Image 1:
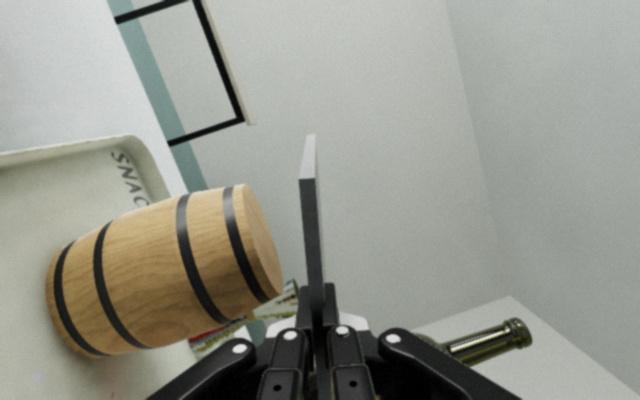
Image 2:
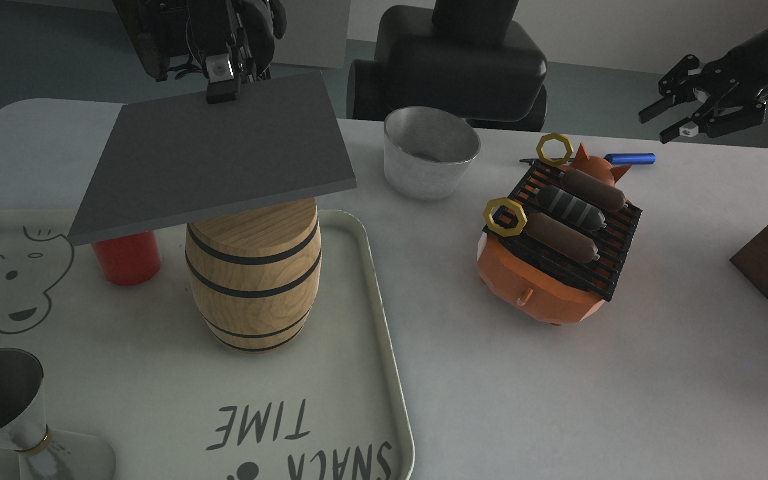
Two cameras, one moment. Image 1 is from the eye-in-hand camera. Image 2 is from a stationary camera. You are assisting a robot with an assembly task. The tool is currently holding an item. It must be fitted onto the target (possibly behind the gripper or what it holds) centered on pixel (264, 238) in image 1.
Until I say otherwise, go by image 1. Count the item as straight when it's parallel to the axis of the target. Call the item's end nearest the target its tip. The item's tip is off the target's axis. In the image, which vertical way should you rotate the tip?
Down
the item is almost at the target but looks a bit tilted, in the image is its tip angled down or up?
its tip is angled up.
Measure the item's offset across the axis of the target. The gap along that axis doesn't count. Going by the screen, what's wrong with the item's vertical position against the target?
It's low
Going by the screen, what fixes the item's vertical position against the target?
Bring it higher
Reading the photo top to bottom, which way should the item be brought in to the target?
Toward the top
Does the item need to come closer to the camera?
No.
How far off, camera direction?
14.7 mm too close to the camera.
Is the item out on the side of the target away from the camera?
No
